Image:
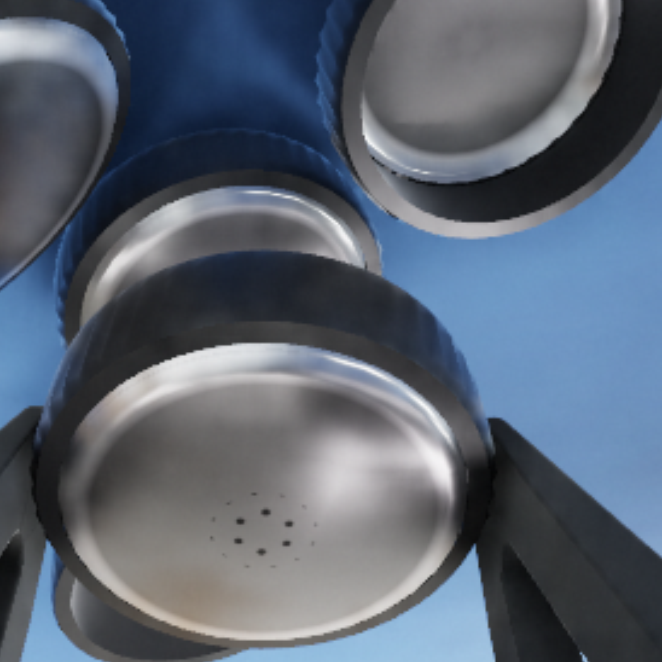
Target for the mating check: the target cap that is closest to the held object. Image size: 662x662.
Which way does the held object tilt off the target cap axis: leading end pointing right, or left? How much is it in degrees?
12.6 degrees right

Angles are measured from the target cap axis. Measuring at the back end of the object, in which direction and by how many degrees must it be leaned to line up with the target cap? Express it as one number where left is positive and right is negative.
-12.6°

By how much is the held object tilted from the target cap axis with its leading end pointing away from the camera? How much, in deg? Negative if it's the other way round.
6.3

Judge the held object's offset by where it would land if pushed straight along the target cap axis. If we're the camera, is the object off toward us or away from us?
toward us

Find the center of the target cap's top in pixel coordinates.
[234, 324]

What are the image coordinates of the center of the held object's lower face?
[263, 425]

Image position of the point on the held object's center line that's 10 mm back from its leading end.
[263, 486]

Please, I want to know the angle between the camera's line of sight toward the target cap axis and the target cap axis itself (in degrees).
42.6

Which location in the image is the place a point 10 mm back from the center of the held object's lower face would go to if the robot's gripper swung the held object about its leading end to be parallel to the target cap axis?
[282, 488]

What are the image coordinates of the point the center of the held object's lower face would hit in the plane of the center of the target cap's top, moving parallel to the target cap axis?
[229, 310]
